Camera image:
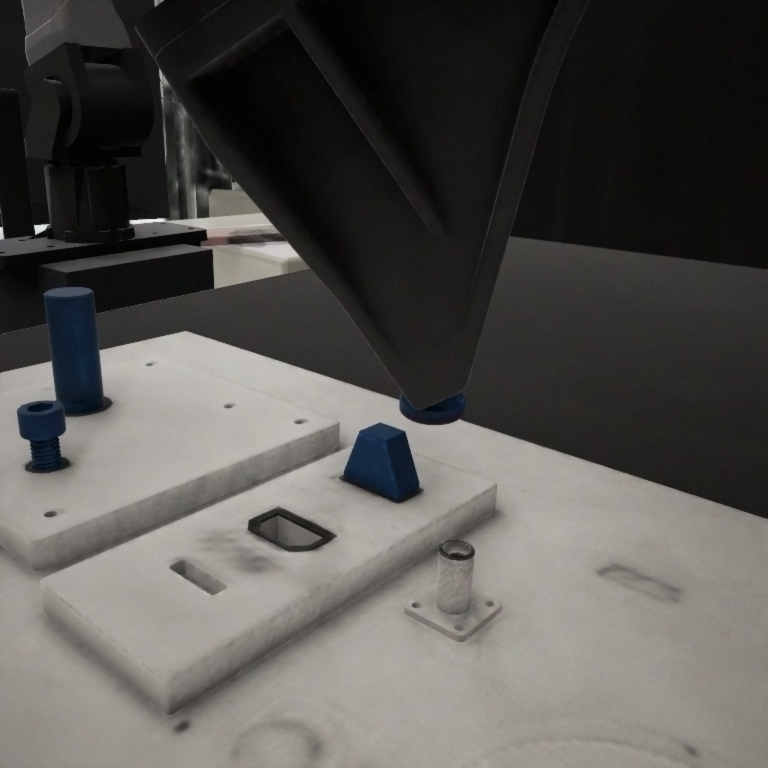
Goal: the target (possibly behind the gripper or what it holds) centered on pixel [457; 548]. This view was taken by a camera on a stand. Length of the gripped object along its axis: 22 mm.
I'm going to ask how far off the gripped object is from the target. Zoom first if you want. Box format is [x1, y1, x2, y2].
[320, 300, 590, 570]
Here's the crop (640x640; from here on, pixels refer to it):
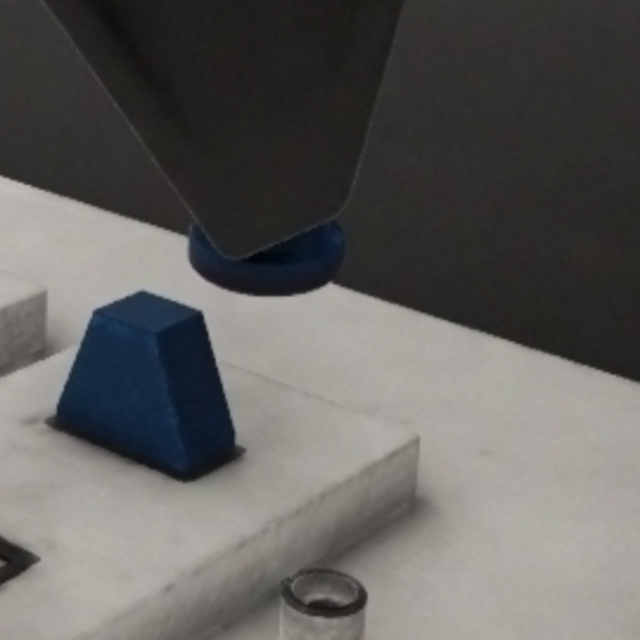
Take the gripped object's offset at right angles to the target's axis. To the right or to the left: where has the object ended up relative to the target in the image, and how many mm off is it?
To the left, 7.4 mm
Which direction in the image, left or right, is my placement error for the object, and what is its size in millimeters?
Left, 7.4 mm
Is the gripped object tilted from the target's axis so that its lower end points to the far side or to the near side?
Far side
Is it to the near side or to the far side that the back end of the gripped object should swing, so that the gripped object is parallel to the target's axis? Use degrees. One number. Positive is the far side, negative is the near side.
5
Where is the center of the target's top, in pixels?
[324, 589]
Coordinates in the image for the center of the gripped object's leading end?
[265, 262]
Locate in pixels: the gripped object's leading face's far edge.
[269, 229]
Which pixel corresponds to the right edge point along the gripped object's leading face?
[344, 267]
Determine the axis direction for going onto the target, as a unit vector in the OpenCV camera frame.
[-0.03, 0.94, 0.33]
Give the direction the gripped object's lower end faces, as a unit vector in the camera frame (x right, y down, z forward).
[-0.02, 0.91, 0.42]
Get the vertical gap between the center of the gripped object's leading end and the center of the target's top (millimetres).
33.5 mm
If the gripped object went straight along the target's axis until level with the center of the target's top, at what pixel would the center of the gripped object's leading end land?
[249, 579]
